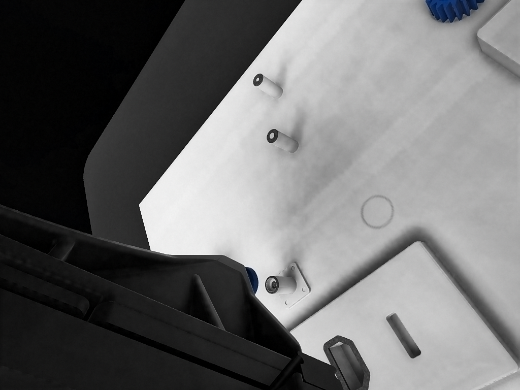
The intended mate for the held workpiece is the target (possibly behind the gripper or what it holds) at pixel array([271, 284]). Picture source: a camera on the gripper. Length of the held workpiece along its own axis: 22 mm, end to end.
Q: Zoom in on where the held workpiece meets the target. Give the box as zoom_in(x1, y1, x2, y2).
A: zoom_in(210, 240, 310, 340)
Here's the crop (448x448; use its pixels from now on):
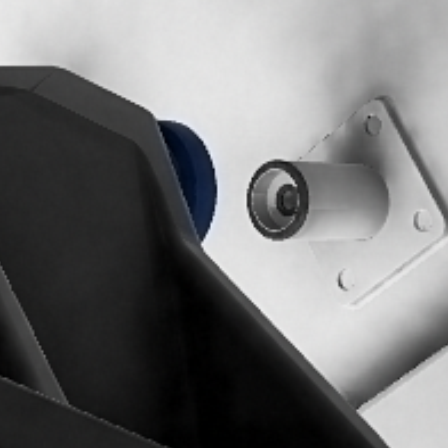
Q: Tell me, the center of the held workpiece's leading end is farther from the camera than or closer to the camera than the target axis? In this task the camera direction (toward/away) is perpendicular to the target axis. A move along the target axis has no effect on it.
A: Farther
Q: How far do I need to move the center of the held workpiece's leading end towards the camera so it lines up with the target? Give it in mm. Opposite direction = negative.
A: 5
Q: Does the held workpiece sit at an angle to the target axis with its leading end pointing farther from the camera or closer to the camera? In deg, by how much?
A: 0°
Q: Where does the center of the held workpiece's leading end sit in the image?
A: [167, 192]
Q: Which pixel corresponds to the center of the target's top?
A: [274, 199]
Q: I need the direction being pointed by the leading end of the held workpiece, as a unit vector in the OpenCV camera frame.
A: [0.66, 0.21, 0.72]
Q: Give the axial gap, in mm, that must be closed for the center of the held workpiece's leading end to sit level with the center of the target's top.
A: 12 mm
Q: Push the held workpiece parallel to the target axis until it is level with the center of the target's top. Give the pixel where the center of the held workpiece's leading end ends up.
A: [242, 194]
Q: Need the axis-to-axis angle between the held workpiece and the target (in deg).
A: 1
